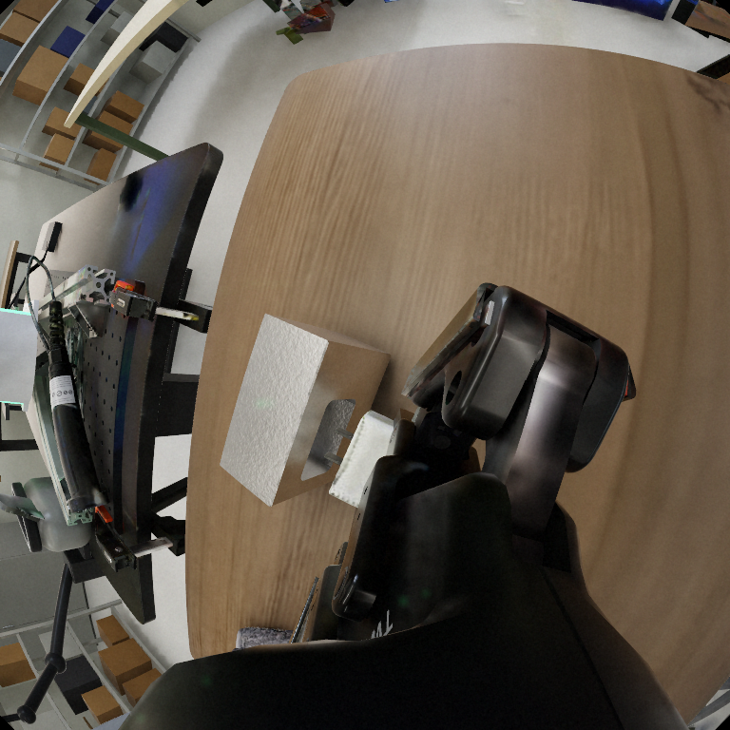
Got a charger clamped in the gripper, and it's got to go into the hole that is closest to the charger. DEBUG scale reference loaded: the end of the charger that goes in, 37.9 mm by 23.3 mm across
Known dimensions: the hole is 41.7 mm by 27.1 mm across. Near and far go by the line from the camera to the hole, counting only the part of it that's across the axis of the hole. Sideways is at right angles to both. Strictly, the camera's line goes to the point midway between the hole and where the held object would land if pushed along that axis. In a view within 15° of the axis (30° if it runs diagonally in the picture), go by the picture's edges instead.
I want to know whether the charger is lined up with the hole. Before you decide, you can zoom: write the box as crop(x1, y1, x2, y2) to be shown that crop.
crop(260, 320, 440, 500)
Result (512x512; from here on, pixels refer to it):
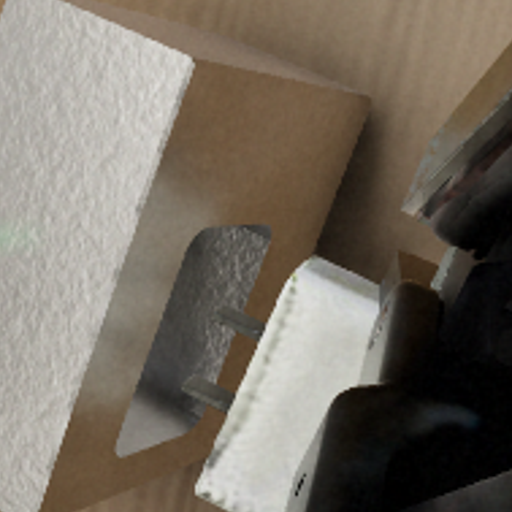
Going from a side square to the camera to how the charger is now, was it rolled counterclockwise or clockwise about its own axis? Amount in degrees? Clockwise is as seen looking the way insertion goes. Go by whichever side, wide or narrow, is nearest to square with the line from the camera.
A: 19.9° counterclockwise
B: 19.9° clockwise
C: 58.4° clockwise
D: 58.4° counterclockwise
A
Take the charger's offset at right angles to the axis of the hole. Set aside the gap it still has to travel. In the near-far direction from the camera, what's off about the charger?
It's too near the camera.
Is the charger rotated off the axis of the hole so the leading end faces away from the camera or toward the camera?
toward
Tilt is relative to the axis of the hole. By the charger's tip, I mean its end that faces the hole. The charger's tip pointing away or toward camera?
toward
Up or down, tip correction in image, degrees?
Up 4.4°
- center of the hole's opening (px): x=196, y=339
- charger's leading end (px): x=201, y=346
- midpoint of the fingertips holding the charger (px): x=395, y=411
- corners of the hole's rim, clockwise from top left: x=194, y=227, x=278, y=222, x=197, y=428, x=109, y=462
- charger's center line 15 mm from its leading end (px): x=289, y=389
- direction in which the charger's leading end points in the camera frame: [-0.90, -0.40, 0.16]
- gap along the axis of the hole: 6.0 mm
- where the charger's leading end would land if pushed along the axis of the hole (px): x=171, y=328
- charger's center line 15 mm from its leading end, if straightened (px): x=281, y=393
